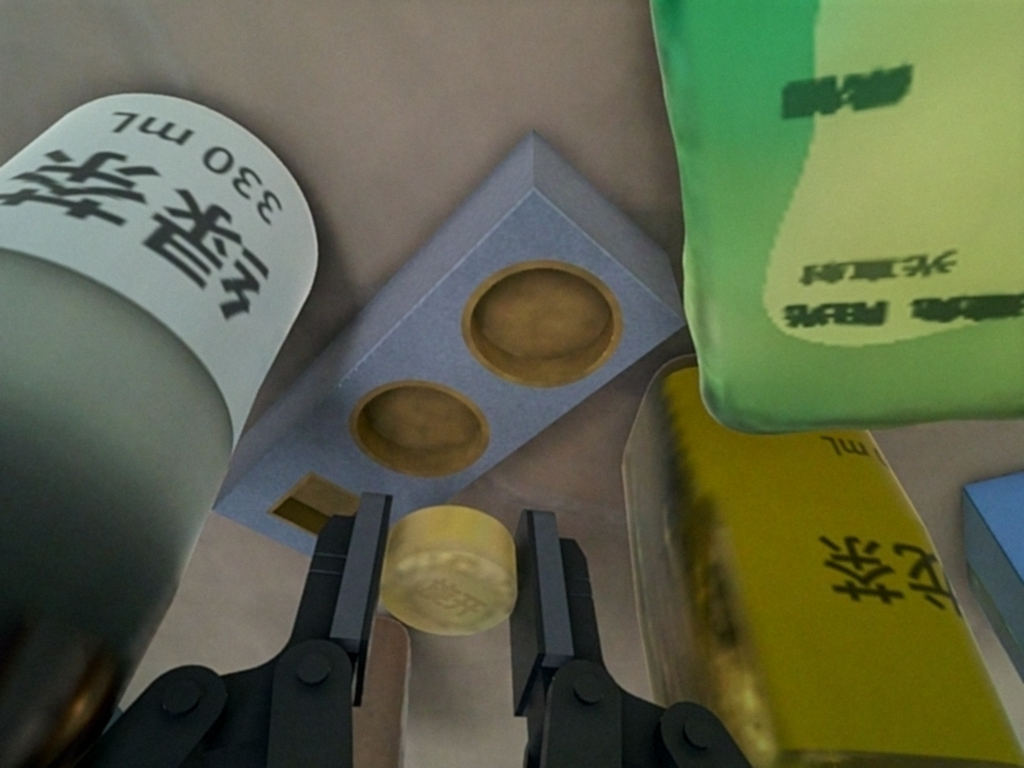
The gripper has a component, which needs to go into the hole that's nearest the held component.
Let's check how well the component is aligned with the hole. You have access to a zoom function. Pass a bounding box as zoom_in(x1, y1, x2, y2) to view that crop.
zoom_in(310, 310, 710, 710)
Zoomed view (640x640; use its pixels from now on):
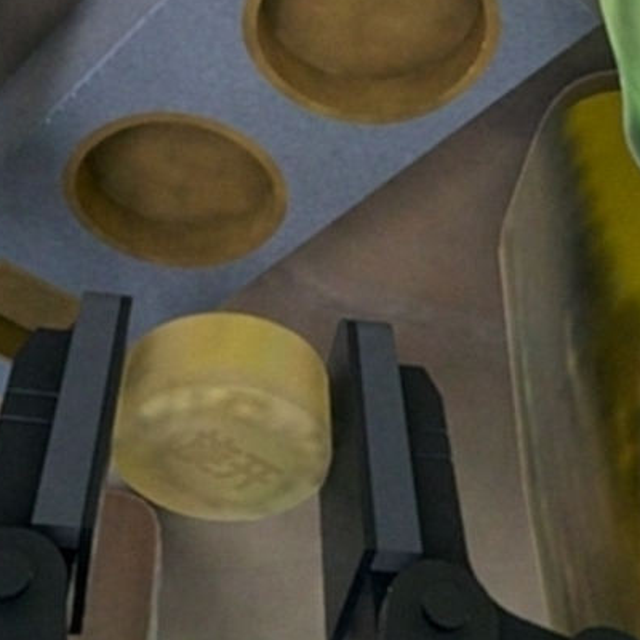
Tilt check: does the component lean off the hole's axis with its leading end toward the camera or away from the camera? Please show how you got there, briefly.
If it were straight, the component would be seen about 55° from end-on
It's seen about 50° from end-on
Its tail end leans 55 - 50 = 5° toward the camera, so its leading end points away from the camera
Answer: Away
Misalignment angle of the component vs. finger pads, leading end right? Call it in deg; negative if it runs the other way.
+1
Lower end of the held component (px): (224, 378)
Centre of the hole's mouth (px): (175, 195)
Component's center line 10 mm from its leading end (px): (219, 436)
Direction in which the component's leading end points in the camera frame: [-0.01, -0.60, 0.80]
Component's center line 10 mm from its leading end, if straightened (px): (217, 439)
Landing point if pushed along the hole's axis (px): (242, 202)
